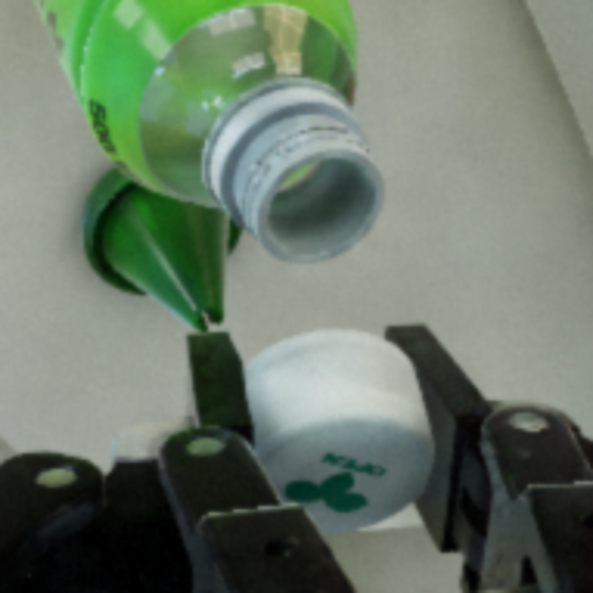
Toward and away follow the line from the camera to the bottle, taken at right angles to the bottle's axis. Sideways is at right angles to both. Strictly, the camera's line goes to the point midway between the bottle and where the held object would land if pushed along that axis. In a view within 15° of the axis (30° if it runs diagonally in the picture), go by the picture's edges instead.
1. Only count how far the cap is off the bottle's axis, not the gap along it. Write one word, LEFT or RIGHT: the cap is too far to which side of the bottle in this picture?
LEFT
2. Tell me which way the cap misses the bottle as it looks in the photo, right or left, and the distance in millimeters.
Left, 16.1 millimeters
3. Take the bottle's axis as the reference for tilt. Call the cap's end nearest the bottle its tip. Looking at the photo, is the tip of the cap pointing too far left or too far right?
It's pointing too far right.
